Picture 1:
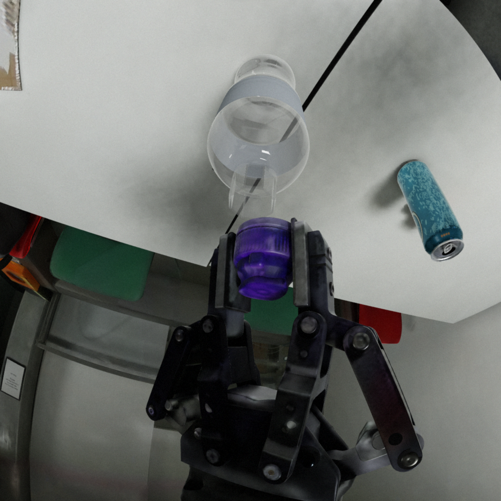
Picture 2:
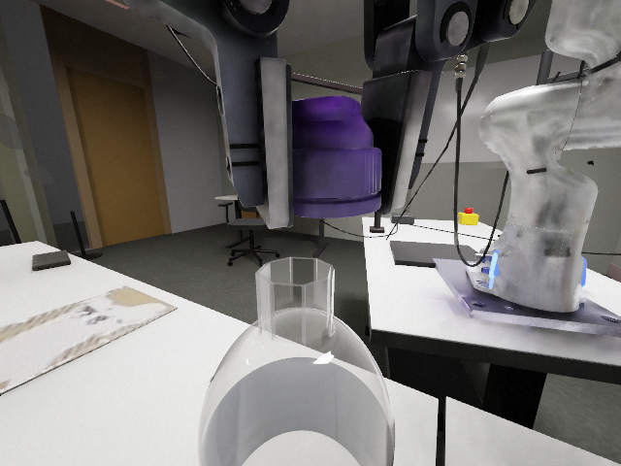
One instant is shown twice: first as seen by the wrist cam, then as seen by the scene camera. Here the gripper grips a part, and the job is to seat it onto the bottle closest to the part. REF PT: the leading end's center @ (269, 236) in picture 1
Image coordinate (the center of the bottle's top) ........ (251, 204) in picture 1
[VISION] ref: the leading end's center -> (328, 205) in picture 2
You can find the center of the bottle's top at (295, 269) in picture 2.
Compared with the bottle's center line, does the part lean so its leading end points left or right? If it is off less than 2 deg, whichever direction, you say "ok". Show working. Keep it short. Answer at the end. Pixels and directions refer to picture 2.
Leading end at (328, 205)
20 mm back along its center line: (326, 138)
If it were straight, that would be at (329, 138)
The difference has a component of 2.9 px left
At about 3.4 px/mm, that's 2.9 / 3.4 = 0.9 mm
Its rear end leans asin(0.9 / 20) = 3° that way, so its leading end points right
=> Right
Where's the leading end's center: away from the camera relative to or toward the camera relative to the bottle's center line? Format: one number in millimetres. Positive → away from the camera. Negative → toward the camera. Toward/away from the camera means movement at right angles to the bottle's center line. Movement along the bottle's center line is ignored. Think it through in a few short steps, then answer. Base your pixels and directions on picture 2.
Picture 2: leading end at (328, 205), bottle at (295, 269)
Picture 1: leading end at (269, 236), bottle at (251, 204)
Let g be the gap along the axis, d the offset away from picture 2's camera, and s the offset to the right in picture 2
s ≈ 10.5 mm
In picture 2 it looks 19.6 mm out along the axis: 0.93 g + 0.37 d - 0.03 s = 19.6
In picture 1 it looks 14.5 mm out along the axis: 0.72 g - 0.68 d - 0.13 s = 14.5
Solving: g = 21.6 mm, d = -0.5 mm
=> -0.5
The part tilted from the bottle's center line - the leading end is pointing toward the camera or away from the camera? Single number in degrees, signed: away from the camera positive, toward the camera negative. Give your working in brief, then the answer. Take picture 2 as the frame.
Leading end at (328, 205)
20 mm back along its center line: (326, 138)
If it were straight, that would be at (329, 138)
The difference has a component of 1.1 px toward the camera
At about 0.58 px/mm, that's 1.1 / 0.58 = 1.9 mm
Its rear end leans asin(1.9 / 20) = 5° that way, so its leading end points away from the camera
=> +5
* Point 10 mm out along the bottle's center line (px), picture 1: (249, 218)
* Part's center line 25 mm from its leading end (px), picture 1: (265, 285)
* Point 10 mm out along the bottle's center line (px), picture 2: (295, 240)
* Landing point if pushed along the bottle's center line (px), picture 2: (326, 269)
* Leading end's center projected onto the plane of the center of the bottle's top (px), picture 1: (270, 204)
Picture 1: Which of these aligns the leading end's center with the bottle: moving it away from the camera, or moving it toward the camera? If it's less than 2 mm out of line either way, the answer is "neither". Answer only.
neither
